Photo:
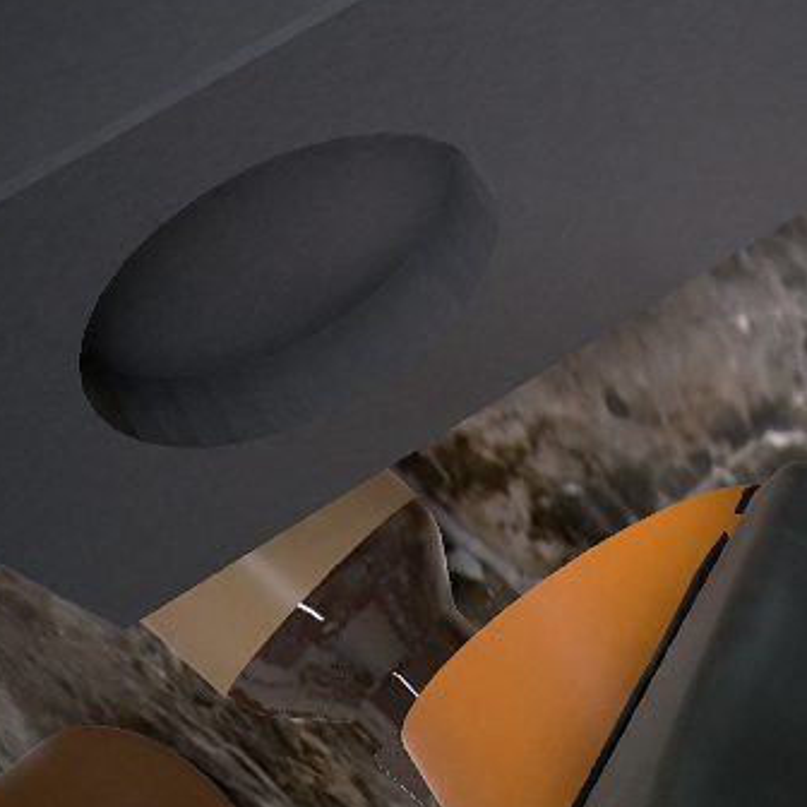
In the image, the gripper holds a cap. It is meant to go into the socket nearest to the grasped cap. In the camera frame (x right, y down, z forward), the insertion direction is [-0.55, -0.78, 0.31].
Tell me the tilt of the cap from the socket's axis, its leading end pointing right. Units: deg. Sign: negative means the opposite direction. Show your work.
Leading end at (595, 624)
10 mm back along its center line: (669, 734)
If it were straight, that would be at (667, 735)
The difference has a component of 2.4 px right
At about 13.76 px/mm, that's 2.4 / 13.76 = 0.2 mm
Its back end leans asin(0.2 / 10) = 1° that way, so its leading end points left
So: -1

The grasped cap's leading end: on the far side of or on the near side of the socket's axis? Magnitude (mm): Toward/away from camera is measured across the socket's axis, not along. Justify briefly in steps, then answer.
Leading end at (595, 624), socket at (304, 304)
Gap along the axis ≈ 36.2 mm
Pushed straight in, it lands at (365, 274)
Its miss has a component of 5.8 px to the far side
Scale that way ≈ 6.66 px/mm
Offset = 5.8 / 6.66 = 0.9 mm
So: far side, 0.9 mm

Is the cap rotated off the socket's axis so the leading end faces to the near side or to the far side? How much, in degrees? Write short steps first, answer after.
Leading end at (595, 624)
10 mm back along its center line: (669, 734)
If it were straight, that would be at (667, 735)
The difference has a component of 0.1 px to the far side
At about 2.31 px/mm, that's 0.1 / 2.31 = 0.0 mm
Its back end leans asin(0.0 / 10) = 0° that way
So: 0 degrees

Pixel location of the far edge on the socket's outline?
(367, 392)

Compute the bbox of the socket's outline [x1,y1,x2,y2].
[80, 132, 499, 447]

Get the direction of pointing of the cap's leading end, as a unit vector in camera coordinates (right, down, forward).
[-0.56, -0.77, 0.31]

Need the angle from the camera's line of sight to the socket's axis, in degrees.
57 degrees

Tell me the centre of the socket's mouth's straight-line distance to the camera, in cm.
11.6 cm

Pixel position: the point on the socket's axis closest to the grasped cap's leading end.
(531, 662)
